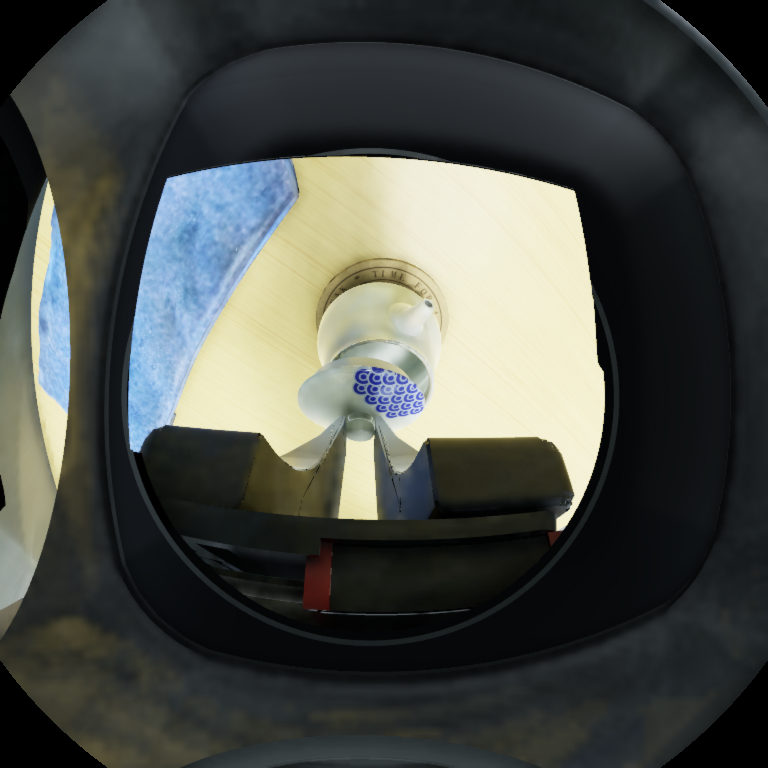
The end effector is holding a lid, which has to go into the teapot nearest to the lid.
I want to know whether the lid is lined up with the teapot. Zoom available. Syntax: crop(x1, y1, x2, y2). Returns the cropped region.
crop(230, 230, 480, 480)
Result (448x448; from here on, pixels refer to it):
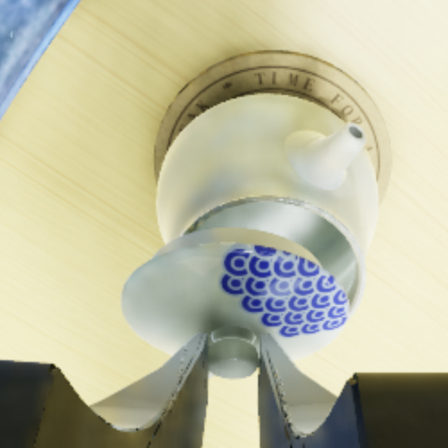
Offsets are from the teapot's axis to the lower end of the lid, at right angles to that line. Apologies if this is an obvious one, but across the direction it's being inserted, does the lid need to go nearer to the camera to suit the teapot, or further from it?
further
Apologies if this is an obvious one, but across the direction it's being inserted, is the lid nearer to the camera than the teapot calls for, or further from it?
nearer
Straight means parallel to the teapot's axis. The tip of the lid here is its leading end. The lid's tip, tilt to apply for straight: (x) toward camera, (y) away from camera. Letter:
y
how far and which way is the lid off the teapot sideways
9.5 mm left
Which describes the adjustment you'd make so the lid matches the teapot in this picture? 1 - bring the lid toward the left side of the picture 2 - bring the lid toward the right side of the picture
2
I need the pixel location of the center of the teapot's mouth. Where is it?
(267, 284)
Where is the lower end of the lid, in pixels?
(235, 282)
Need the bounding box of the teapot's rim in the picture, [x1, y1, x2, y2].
[175, 202, 358, 350]
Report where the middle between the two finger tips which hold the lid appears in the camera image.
(232, 328)
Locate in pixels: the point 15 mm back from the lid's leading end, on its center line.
(233, 327)
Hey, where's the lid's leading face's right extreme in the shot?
(325, 285)
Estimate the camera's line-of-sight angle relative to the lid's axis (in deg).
56
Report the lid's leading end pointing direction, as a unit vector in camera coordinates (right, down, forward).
[0.00, -0.82, 0.58]
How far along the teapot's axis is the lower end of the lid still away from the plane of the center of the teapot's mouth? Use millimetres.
11.8 mm
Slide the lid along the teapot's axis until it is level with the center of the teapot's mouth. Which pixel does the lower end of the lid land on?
(237, 258)
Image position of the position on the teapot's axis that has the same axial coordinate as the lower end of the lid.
(267, 308)
